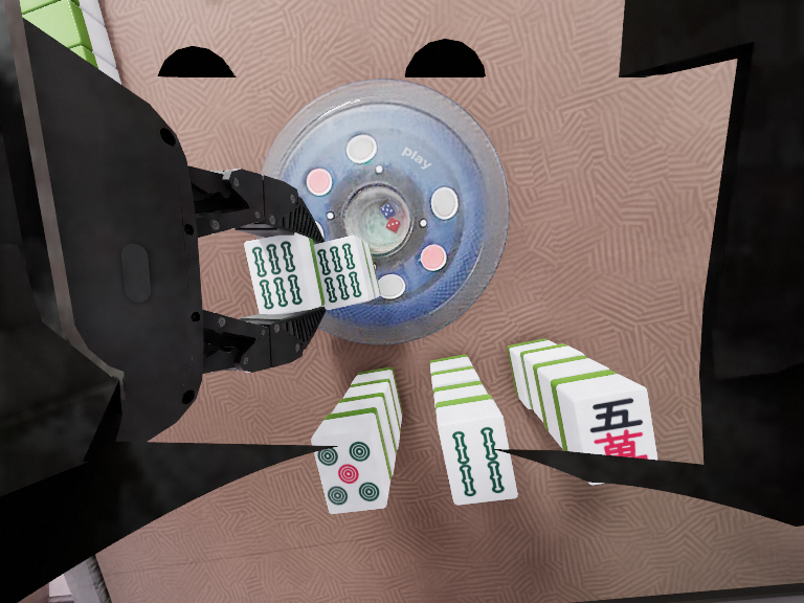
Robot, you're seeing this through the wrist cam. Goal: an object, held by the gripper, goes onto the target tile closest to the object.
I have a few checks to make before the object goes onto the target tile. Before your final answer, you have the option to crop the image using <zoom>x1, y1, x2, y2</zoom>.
<zoom>200, 90, 440, 330</zoom>
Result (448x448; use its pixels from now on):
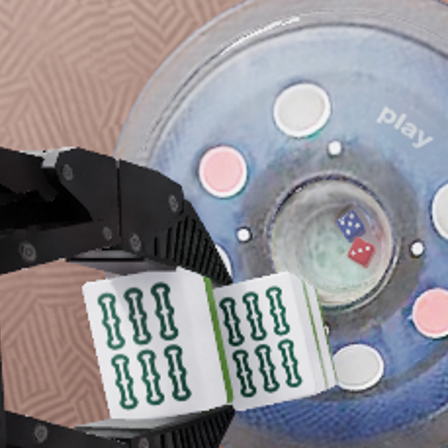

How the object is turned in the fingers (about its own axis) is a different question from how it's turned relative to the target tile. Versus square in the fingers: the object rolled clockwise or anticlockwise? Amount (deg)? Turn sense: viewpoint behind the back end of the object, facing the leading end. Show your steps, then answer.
Across its leading end, its midline runs from (167, 284) to (193, 409)
Square in the fingers, that would run from (178, 283) to (182, 409)
So it's rolled about 10° anticlockwise
So: 10° anticlockwise

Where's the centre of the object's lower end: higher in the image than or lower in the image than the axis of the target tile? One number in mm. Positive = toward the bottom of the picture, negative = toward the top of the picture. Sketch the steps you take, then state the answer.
Leading end at (180, 347), target tile at (260, 342)
Gap along the axis ≈ 3.0 mm
Pushed straight on, it lands at (184, 347)
Its miss has a component of 6.5 px toward the bottom of the picture
Scale that way ≈ 2.53 px/mm
Offset = 6.5 / 2.53 = 2.6 mm
So: 2.6

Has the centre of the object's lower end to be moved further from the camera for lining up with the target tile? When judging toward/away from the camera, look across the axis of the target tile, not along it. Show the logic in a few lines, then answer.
Leading end at (180, 347), target tile at (260, 342)
Gap along the axis ≈ 3.0 mm
Pushed straight on, it lands at (184, 347)
Its miss has a component of 76.4 px further from the camera
Scale that way ≈ 2.43 px/mm
Offset = 76.4 / 2.43 = 31.4 mm
So: No

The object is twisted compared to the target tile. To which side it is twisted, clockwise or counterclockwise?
Clockwise

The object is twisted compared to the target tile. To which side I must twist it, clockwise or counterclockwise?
Counterclockwise

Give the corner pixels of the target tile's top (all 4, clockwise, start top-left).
(203, 290), (289, 269), (318, 394), (232, 412)

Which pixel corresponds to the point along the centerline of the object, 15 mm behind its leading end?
(160, 347)

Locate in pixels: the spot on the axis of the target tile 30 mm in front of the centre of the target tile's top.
(229, 341)

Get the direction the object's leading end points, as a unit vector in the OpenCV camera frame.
[0.06, -0.10, 0.99]

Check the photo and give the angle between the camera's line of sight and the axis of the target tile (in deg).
19

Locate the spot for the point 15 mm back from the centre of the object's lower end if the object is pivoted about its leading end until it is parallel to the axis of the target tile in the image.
(159, 347)

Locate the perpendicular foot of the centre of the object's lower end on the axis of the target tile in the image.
(258, 342)

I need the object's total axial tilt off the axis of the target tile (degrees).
1
